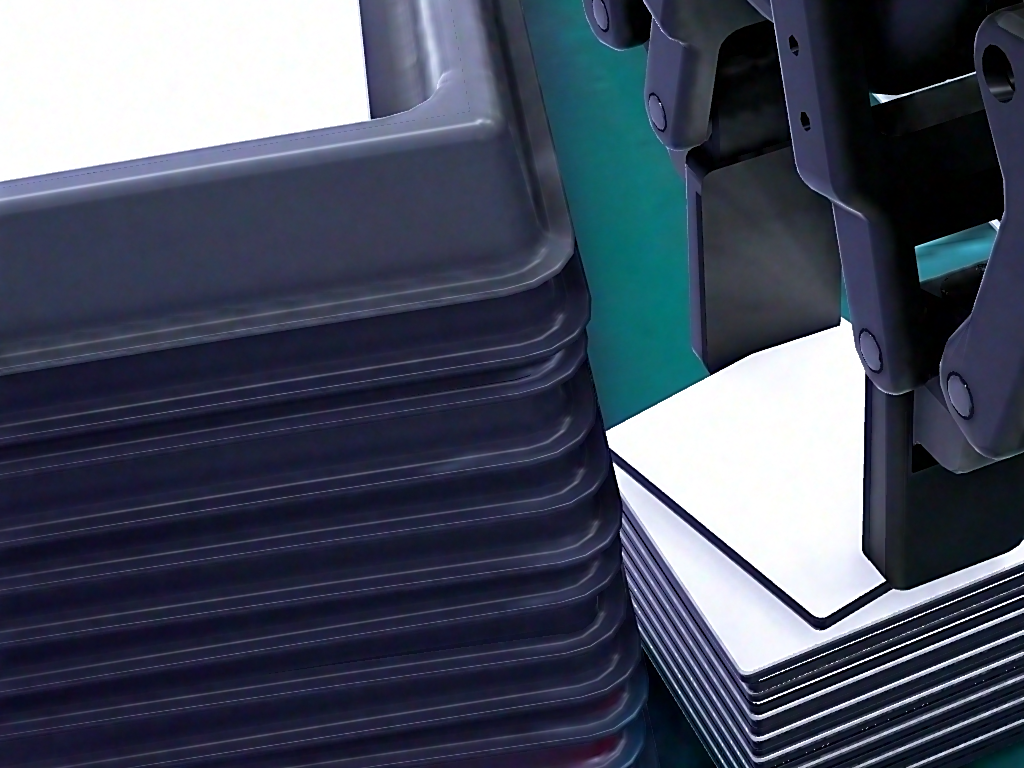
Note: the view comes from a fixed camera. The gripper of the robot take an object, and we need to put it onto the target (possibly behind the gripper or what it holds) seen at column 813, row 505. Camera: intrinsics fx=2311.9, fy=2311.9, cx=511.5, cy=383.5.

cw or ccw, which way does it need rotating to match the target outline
cw
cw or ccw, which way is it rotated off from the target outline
ccw
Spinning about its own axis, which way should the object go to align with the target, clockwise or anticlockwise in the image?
It should go clockwise.
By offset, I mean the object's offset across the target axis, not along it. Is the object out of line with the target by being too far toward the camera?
No
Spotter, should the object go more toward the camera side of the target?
Yes
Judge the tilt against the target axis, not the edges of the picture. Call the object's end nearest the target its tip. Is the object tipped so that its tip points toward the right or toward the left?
Its tip points toward the left.
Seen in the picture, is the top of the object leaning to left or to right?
right
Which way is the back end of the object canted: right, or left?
It's canted right.
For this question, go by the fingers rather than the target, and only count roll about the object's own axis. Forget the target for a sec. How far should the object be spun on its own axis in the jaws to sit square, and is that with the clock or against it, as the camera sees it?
13 degrees with the clock
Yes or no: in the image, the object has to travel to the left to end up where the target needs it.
Yes
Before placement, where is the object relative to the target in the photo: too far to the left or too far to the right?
It's too far to the right.
